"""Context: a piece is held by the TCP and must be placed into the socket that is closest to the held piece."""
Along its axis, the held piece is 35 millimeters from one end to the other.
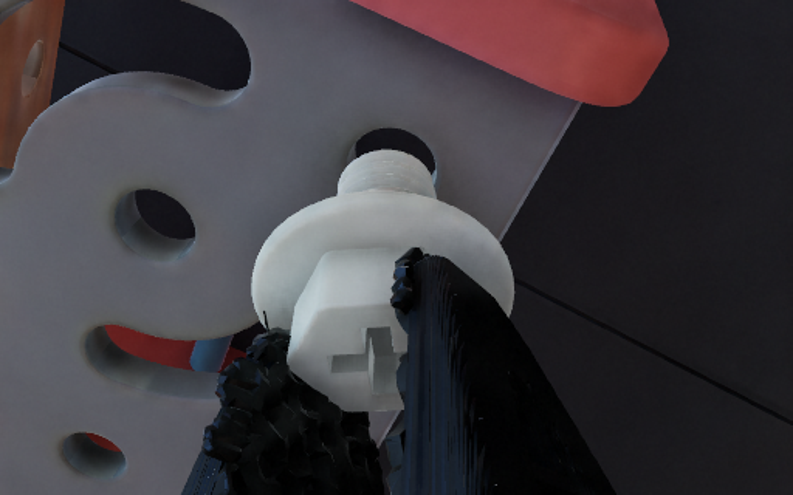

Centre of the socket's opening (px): (390, 171)
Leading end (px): (387, 180)
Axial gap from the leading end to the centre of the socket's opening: 10.4 mm
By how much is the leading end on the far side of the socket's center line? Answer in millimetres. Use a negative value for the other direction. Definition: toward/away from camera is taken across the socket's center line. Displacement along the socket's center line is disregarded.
-3.4
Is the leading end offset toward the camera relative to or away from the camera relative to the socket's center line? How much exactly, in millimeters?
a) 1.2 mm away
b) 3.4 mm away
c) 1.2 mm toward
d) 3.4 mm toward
d
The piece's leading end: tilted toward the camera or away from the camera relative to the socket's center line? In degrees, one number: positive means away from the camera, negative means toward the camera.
-10
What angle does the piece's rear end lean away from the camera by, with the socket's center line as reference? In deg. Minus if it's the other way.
10
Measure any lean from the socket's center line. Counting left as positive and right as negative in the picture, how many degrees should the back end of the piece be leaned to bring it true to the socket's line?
10°
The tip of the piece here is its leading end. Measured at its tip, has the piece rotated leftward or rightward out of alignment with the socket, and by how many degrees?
Leftward, 10°
